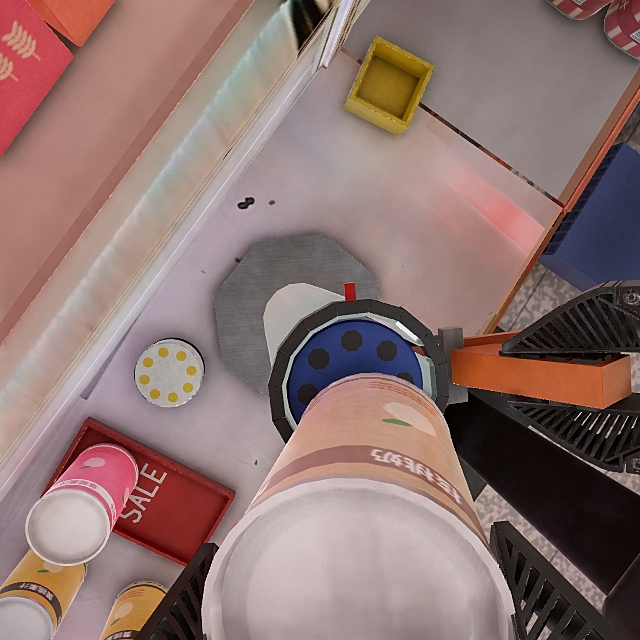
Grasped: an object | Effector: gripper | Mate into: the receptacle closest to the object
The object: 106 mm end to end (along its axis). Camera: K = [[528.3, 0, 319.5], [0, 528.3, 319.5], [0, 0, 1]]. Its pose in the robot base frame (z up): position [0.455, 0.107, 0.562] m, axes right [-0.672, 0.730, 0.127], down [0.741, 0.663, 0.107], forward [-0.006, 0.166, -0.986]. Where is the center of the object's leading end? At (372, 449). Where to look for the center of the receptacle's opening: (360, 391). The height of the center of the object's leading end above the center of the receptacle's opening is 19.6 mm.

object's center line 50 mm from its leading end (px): (366, 505)
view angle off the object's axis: 19°
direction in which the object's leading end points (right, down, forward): [0.13, -0.09, 0.99]
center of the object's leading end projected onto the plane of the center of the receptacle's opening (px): (362, 433)
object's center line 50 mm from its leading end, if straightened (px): (410, 507)
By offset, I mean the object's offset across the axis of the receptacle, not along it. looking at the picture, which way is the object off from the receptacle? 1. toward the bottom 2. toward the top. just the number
1
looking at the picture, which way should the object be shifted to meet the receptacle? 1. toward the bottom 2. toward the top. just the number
2
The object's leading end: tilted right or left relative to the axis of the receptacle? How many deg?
right, 15°
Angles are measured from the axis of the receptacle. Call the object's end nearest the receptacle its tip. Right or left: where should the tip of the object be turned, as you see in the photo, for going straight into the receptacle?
left
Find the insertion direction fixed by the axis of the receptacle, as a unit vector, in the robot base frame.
[0.00, 0.00, -1.00]
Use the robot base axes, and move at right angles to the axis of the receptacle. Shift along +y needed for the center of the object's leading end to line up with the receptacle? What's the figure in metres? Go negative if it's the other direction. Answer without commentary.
-0.0131
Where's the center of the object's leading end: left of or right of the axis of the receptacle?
right
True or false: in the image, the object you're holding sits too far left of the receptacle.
False
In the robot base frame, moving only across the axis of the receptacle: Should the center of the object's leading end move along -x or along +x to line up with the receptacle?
-x
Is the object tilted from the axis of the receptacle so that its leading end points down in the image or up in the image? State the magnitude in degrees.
down, 1°
